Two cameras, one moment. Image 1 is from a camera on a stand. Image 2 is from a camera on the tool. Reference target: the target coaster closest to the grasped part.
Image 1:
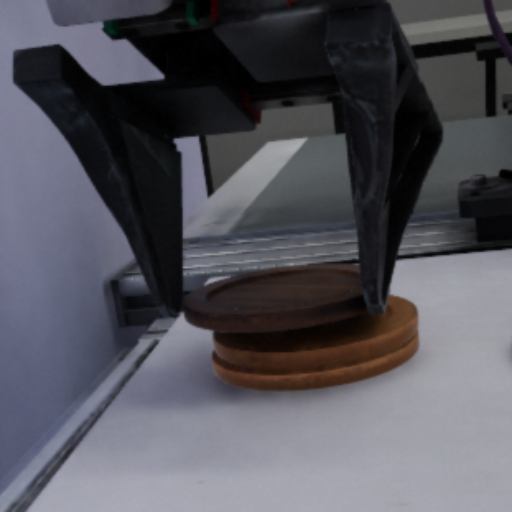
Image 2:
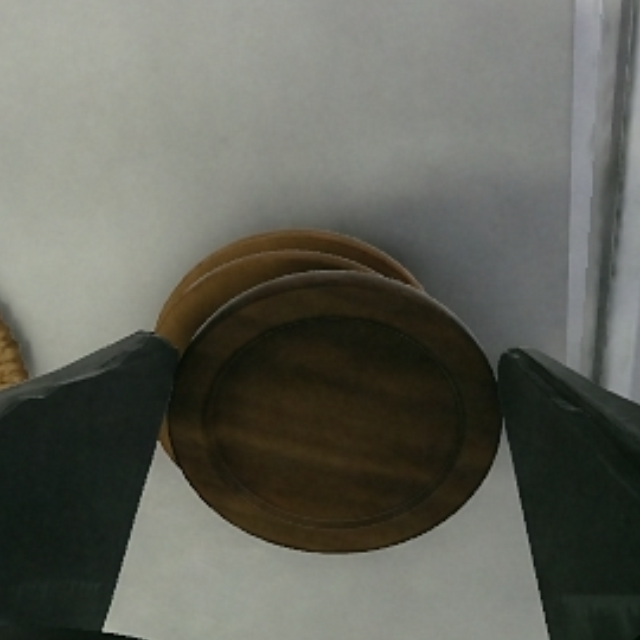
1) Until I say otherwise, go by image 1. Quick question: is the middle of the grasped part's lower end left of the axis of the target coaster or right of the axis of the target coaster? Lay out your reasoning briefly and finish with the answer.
Leading end at (287, 304), target coaster at (313, 319)
Gap along the axis ≈ 7.8 mm
Pushed straight on, it lands at (289, 321)
Its miss has a component of 24.6 px left
Scale that way ≈ 2.27 px/mm
Offset = 24.6 / 2.27 = 10.8 mm
Final answer: Left
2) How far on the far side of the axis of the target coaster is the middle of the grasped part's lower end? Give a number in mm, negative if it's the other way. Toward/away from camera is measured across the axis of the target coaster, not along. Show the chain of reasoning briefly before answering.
Image 1: leading end at (287, 304), target coaster at (313, 319)
Image 2: leading end at (335, 418), target coaster at (298, 404)
Let g be the gap along the axis, d the offset away from image 1's camera, and s the offset to the right in image 1
s ≈ -10.9 mm
In image 1 it looks 8.2 mm out along the axis: 0.96 g + 0.26 d = 8.2
In image 2 it looks 2.3 mm out along the axis: 0.55 g + 0.75 d + 0.36 s = 2.3
Solving: g = 7.9 mm, d = 2.5 mm
Final answer: 2.5
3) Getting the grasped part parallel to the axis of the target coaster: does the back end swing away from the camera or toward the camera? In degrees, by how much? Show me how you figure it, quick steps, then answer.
If it were straight, the grasped part would be seen about 76° from end-on
It's seen about 77° from end-on
Its back end leans 77 - 76 = 1° away from the camera, so its leading end points toward the camera
Final answer: 1° toward
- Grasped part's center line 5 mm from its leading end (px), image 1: (285, 293)
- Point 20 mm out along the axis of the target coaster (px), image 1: (308, 275)
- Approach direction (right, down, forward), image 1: [0.13, 0.91, 0.39]
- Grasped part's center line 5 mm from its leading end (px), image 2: (335, 428)
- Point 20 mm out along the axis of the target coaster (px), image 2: (292, 446)
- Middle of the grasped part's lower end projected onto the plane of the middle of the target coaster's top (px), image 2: (336, 402)
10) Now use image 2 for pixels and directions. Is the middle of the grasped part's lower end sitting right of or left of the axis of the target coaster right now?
Right
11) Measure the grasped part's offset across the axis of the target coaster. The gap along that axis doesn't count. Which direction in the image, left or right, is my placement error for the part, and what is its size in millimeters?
Right, 11.0 mm
